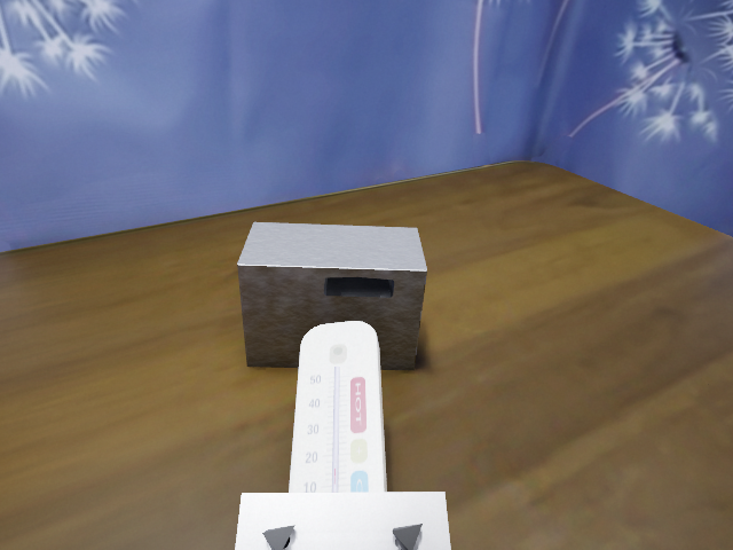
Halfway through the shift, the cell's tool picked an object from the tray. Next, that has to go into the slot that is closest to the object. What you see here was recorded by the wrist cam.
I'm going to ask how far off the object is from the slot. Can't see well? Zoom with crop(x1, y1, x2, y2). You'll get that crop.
crop(210, 220, 540, 550)
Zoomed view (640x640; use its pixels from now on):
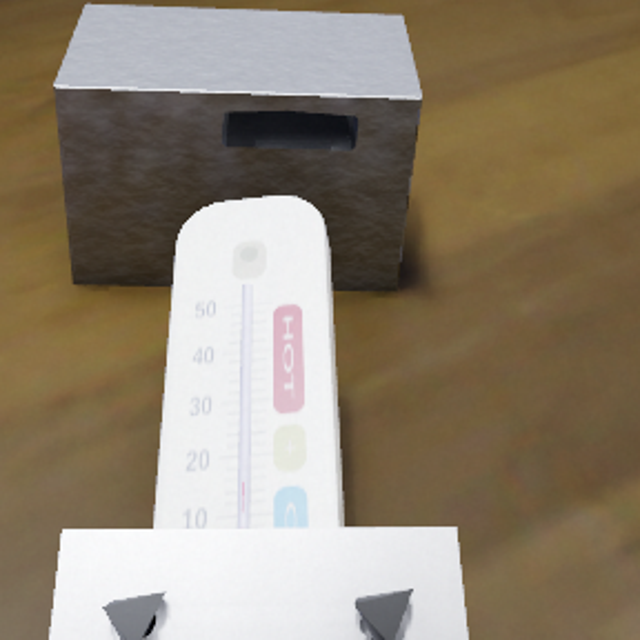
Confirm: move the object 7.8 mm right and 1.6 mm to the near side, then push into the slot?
Not yet. Tilt the object's back end 14° to the near side, pivoting on its leading end. Roll it 11° clockwise, as seen from its back end. Then make that move, and slide it straight in.
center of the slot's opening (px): (289, 130)
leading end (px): (253, 209)
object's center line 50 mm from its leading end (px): (251, 431)
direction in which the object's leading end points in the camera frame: [-0.03, -0.71, 0.70]
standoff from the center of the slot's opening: 28.8 mm
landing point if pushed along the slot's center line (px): (256, 135)
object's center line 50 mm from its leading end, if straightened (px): (246, 389)
